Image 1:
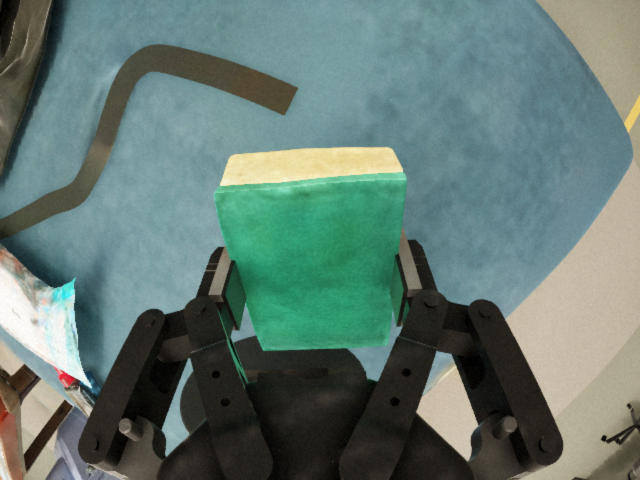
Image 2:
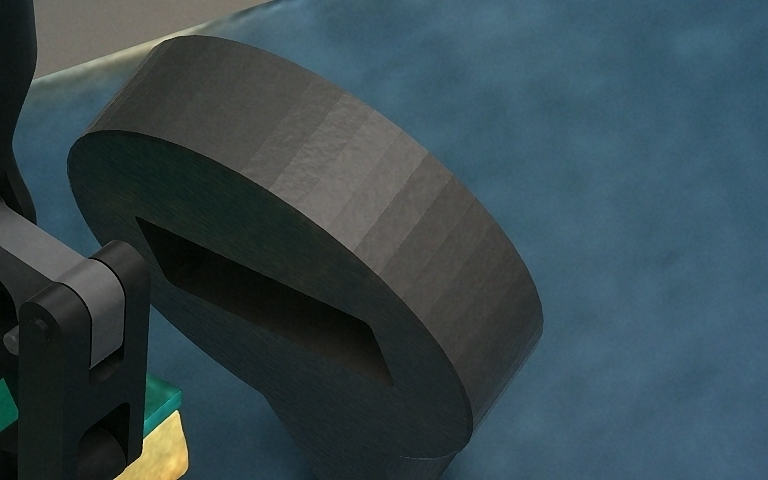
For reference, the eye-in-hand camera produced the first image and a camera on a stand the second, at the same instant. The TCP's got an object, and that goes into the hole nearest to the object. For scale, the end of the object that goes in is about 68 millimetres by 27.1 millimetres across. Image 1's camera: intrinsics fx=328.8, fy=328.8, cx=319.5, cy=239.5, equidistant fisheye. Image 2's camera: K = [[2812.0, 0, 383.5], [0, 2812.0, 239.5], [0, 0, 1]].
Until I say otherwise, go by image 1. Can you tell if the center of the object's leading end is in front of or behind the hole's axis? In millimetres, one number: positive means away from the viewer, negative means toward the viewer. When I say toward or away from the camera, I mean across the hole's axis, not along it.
2.5
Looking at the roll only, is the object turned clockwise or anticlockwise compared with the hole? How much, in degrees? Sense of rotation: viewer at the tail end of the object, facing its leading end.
Clockwise, 1°
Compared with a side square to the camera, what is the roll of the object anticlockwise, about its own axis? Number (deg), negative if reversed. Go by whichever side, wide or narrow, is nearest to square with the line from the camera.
-4
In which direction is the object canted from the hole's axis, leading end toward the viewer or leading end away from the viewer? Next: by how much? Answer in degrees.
Away, 20°
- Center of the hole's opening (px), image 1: (271, 385)
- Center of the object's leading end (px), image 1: (323, 331)
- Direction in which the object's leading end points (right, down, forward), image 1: [0.07, 0.76, 0.64]
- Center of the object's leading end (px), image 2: (81, 372)
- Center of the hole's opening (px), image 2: (264, 302)
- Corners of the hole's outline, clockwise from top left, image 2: (133, 214), (370, 323), (398, 391), (167, 282)
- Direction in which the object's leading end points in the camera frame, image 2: [0.62, -0.48, 0.62]
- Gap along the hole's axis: 32.3 mm
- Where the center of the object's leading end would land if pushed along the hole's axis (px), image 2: (162, 270)
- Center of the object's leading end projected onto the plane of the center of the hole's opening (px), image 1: (328, 373)
